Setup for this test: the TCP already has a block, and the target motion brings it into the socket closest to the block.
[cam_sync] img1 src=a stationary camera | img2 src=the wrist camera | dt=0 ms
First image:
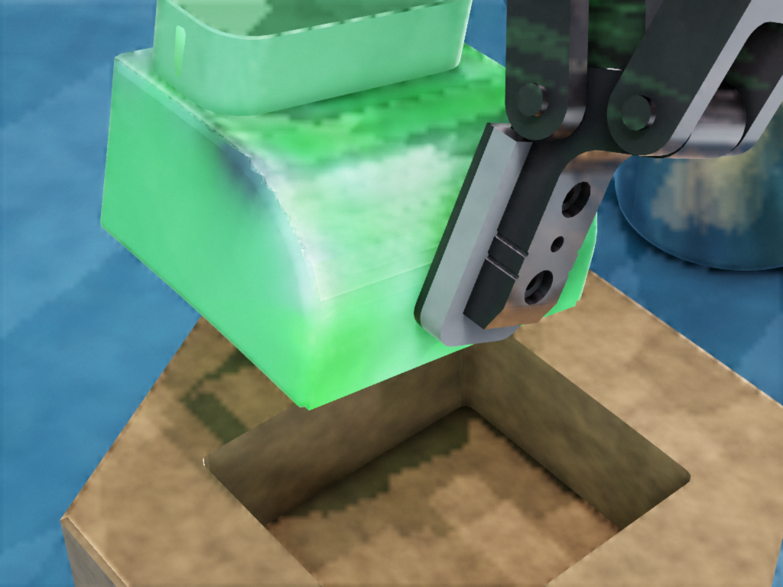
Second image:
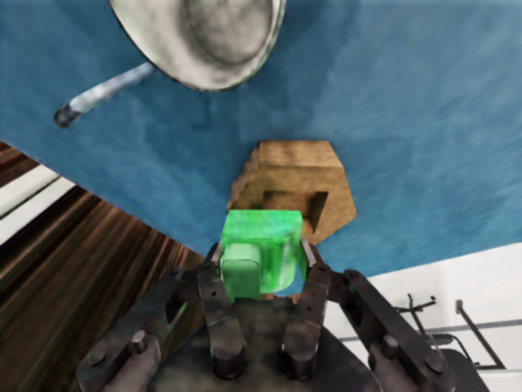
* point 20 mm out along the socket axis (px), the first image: [448, 393]
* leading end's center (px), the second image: [263, 238]

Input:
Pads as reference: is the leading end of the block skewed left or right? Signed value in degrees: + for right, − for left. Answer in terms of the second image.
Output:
0
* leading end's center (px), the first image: [342, 265]
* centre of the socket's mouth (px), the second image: [291, 215]
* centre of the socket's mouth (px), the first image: [445, 468]
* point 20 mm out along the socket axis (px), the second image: [293, 230]
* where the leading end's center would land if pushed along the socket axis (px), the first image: [346, 382]
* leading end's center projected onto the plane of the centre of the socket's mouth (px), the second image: [263, 214]

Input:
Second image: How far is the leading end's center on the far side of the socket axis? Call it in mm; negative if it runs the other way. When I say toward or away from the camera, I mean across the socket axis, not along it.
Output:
-3.4

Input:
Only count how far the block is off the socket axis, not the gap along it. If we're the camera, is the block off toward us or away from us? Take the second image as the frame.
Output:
toward us
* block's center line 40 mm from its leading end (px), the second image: [263, 275]
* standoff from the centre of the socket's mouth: 30.4 mm

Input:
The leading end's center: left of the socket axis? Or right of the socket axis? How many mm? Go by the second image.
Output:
left, 29.7 mm

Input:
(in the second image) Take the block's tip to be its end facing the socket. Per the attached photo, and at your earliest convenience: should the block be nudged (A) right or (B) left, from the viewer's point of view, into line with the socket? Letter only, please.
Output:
A

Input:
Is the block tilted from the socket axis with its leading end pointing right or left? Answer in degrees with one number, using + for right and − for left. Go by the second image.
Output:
-1

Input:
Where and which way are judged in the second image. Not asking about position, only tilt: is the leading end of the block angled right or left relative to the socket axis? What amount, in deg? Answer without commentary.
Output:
left, 1 degree

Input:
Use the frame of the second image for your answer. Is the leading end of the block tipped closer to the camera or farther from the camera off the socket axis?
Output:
farther

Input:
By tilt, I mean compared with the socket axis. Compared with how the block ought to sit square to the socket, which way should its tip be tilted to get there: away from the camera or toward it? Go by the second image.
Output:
Toward it
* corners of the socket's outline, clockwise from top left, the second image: [263, 190], [329, 191], [313, 234], [261, 233]

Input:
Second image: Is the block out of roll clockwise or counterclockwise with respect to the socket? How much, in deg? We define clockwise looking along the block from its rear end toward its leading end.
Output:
0 degrees

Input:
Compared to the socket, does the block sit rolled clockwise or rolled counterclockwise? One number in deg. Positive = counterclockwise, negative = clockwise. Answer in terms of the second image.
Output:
0
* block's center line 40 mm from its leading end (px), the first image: [375, 70]
